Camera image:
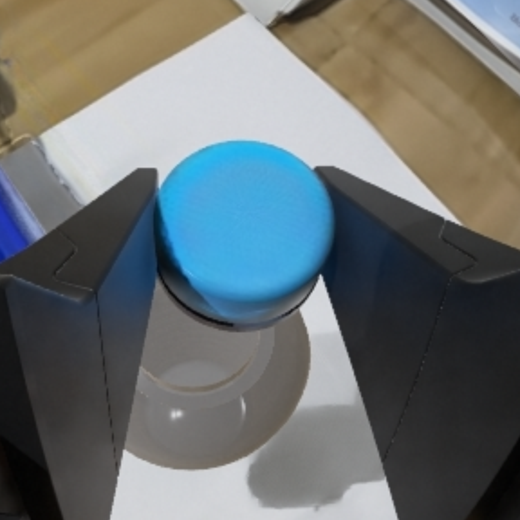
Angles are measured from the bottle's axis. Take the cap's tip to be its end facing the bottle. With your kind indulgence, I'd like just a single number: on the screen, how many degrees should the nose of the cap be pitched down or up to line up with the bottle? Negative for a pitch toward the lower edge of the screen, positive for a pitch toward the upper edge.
+7°

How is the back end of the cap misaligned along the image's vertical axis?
Tilted up

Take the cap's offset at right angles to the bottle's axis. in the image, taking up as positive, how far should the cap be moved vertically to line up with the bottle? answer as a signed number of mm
-12.1 mm

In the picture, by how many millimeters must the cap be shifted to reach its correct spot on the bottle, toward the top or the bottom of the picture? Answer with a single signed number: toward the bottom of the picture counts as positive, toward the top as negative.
+12.1 mm

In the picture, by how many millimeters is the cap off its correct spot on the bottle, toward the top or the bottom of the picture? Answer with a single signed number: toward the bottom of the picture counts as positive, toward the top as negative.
-12.1 mm

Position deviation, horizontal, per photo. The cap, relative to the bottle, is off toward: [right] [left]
Right
